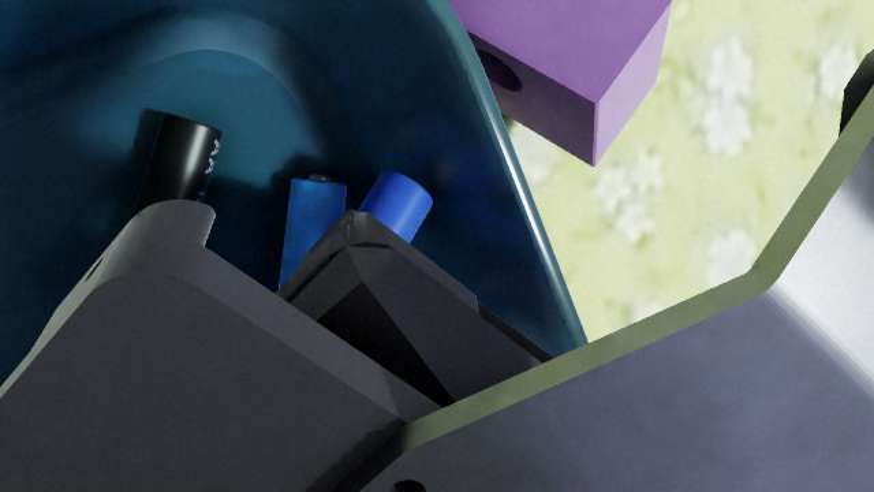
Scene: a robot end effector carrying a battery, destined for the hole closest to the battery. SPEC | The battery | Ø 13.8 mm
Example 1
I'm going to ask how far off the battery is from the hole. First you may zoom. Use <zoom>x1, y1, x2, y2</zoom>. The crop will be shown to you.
<zoom>300, 0, 570, 270</zoom>
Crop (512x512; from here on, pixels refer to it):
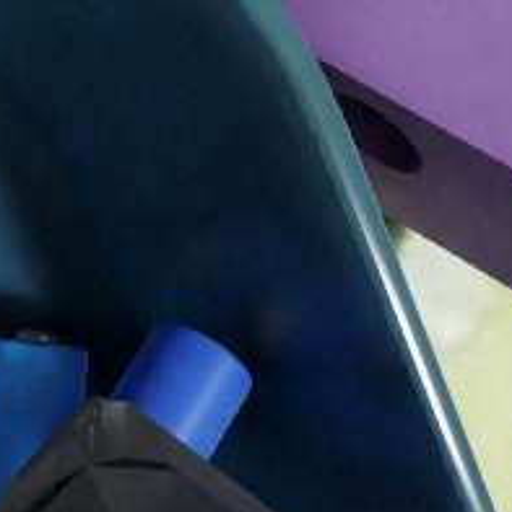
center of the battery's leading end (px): (210, 346)
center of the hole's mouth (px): (372, 133)
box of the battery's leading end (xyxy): [165, 314, 255, 377]
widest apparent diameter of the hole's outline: 122 px
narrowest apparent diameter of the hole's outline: 41 px
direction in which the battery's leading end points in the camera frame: [0.48, -0.82, 0.30]
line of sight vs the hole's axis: 71°
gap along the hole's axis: 33 mm
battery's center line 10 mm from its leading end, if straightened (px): (161, 411)
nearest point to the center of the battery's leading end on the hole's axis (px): (213, 345)
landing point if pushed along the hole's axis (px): (367, 137)

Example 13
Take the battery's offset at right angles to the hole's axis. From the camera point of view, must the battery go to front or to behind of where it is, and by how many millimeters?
To front, 2 mm

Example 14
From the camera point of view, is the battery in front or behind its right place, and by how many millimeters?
Behind, 2 mm

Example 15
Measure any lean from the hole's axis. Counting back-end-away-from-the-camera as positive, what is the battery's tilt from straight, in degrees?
-11 degrees

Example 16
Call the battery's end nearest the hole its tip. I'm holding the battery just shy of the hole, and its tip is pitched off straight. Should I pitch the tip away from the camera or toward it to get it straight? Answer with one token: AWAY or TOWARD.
TOWARD
